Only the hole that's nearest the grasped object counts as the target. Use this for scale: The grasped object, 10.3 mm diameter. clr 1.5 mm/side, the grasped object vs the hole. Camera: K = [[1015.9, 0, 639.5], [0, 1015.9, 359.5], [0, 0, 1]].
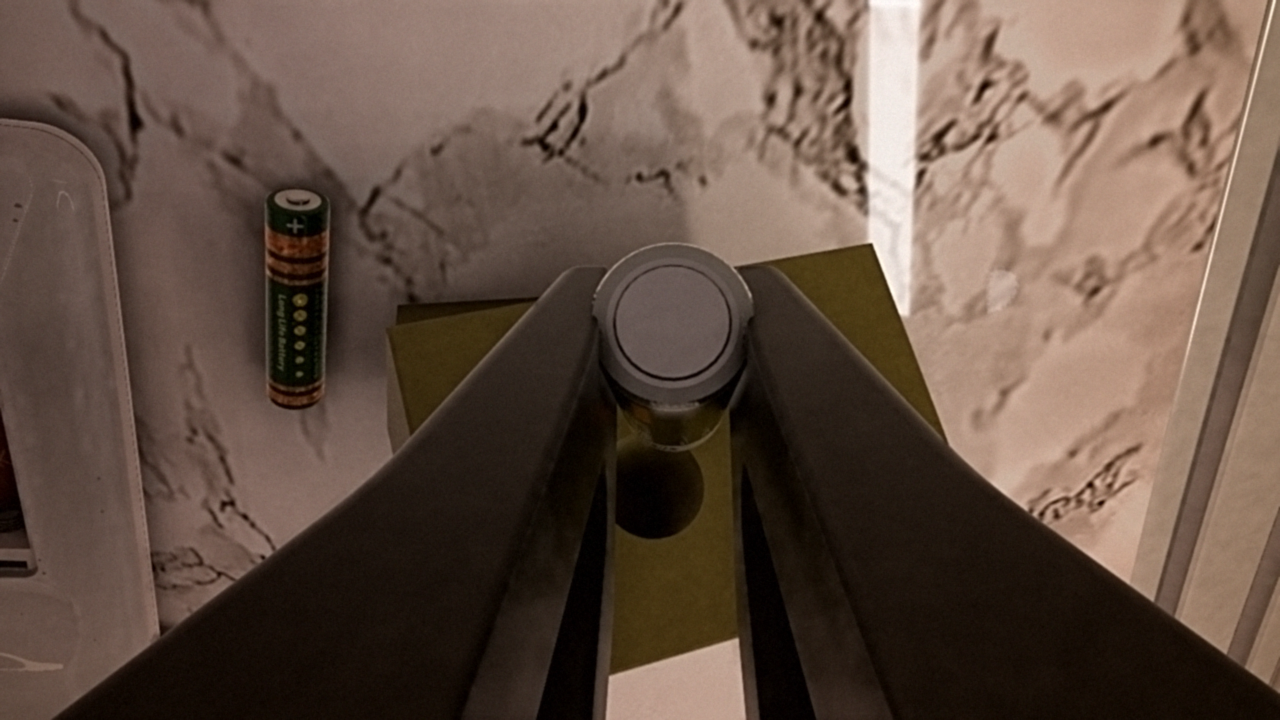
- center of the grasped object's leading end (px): [673, 401]
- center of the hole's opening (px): [651, 484]
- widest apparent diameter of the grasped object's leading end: 101 px
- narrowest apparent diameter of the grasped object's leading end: 99 px
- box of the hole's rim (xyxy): [598, 431, 703, 538]
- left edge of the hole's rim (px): [597, 481]
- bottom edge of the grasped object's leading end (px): [674, 452]
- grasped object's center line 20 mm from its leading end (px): [673, 374]
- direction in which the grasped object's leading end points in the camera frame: [0.03, 0.16, 0.99]
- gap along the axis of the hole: 22.6 mm
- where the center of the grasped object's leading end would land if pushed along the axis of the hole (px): [626, 459]
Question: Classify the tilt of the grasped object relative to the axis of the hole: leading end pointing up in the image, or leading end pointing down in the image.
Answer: up
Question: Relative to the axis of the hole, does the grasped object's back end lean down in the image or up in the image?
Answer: down
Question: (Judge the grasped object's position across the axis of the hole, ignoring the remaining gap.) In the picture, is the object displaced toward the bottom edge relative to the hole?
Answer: No
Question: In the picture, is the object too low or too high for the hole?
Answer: It's too high in the picture.
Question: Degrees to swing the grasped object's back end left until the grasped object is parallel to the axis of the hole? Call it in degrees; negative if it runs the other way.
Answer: -14.6
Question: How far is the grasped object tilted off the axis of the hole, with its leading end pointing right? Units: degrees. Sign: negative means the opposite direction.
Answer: 14.6
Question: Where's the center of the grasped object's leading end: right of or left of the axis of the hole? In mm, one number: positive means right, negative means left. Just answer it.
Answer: -3.1
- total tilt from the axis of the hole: 18.9°
